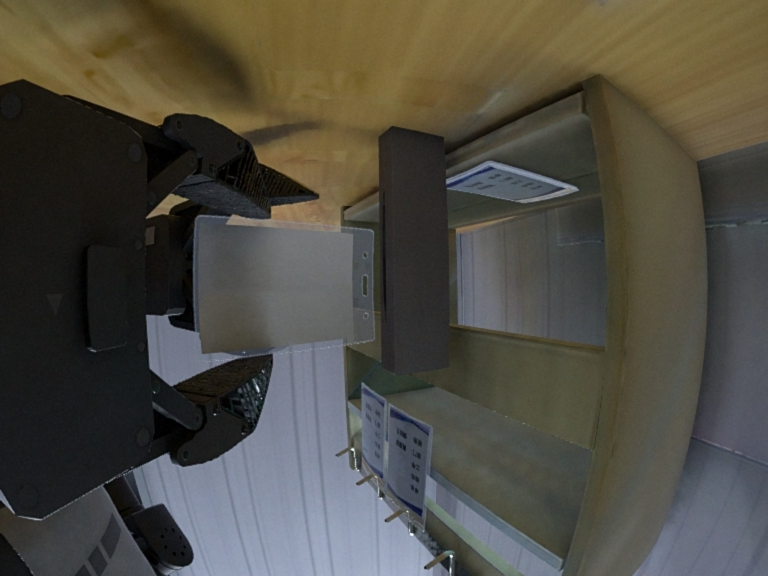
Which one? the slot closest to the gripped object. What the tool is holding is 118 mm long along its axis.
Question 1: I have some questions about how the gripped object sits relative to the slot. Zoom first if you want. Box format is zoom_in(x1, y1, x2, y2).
zoom_in(130, 140, 420, 430)
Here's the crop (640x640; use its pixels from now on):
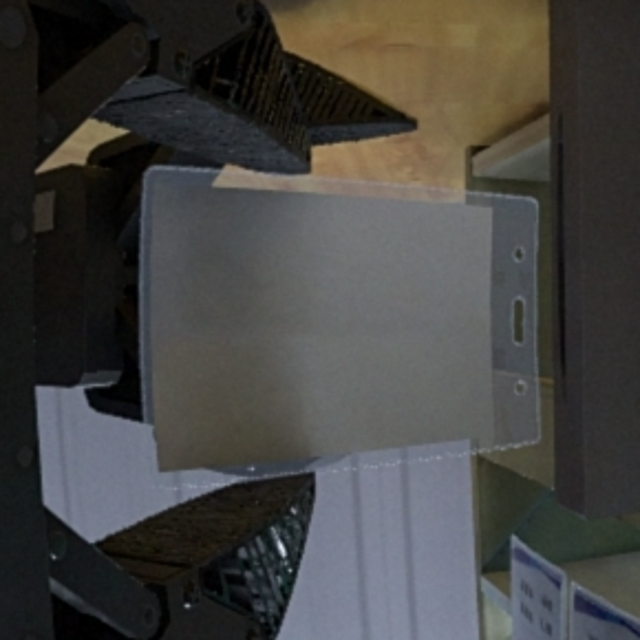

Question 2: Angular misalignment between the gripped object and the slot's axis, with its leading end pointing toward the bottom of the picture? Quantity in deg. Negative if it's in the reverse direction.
1

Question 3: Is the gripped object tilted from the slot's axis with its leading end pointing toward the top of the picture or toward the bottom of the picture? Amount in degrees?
1° down

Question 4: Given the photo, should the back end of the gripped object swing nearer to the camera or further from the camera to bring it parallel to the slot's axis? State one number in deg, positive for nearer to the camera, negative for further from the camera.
-16

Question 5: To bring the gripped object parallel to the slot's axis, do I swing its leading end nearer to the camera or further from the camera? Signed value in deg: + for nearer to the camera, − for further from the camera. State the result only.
16

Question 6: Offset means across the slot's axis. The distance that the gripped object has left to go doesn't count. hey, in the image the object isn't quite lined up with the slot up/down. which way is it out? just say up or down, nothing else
down

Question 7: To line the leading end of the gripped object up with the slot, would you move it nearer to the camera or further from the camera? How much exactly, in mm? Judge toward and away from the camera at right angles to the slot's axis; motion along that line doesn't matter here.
2.4 mm further
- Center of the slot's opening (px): (560, 256)
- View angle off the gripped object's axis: 50°
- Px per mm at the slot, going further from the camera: 1.4
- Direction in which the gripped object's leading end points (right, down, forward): [0.75, -0.02, 0.66]
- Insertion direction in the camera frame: [0.90, -0.02, 0.43]
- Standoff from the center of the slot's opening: 8.8 mm
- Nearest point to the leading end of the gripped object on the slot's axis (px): (534, 256)
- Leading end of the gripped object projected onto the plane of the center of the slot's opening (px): (564, 320)
